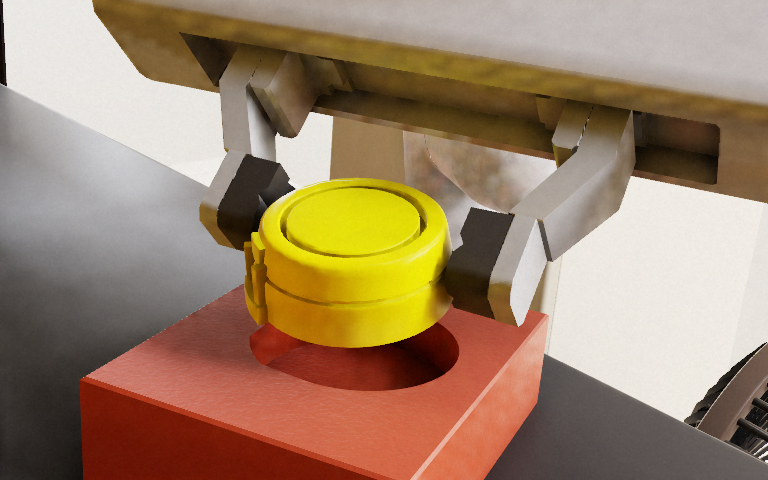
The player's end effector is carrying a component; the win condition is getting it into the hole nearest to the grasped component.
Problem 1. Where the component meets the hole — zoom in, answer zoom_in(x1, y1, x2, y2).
zoom_in(80, 30, 530, 480)
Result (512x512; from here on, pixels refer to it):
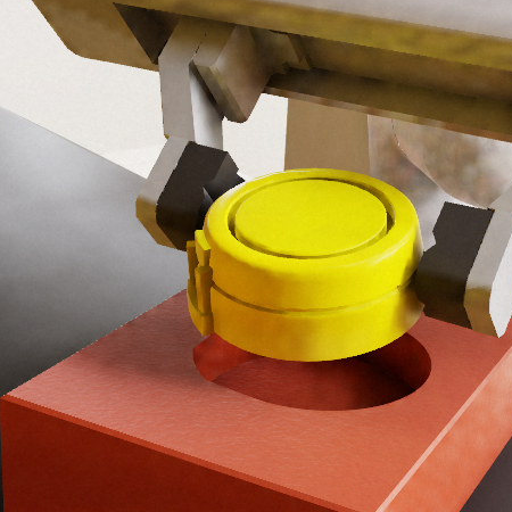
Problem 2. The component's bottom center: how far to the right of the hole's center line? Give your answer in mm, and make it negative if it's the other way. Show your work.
Bottom at [307, 296], hole at [312, 355]
Gap along the axis ≈ 12.0 mm
Pushed straight in, it lands at [304, 352]
Its miss has a component of 9.0 px left
Scale that way ≈ 5.05 px/mm
Offset = 9.0 / 5.05 = 1.8 mm
Answer: -1.8
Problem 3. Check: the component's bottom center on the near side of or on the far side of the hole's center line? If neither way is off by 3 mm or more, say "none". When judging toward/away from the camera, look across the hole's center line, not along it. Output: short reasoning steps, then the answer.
Bottom at [307, 296], hole at [312, 355]
Gap along the axis ≈ 12.0 mm
Pushed straight in, it lands at [304, 352]
Its miss has a component of 2.4 px to the far side
Scale that way ≈ 2.24 px/mm
Offset = 2.4 / 2.24 = 1.1 mm
Answer: none
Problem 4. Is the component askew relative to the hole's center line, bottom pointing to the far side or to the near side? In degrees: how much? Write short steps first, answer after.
If it were straight, the component would be seen about 67° from end-on
It's seen about 56° from end-on
Its tail end leans 67 - 56 = 11° to the near side, so its bottom points to the far side
Answer: far side, 11°
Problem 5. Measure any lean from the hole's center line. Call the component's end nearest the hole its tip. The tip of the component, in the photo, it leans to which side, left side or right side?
right
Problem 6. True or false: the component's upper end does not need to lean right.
false
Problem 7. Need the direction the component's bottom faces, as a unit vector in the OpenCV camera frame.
[0.01, 0.86, 0.51]
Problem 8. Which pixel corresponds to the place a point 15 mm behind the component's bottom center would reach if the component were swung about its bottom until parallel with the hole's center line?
[312, 224]
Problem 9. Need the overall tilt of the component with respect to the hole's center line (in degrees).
11°
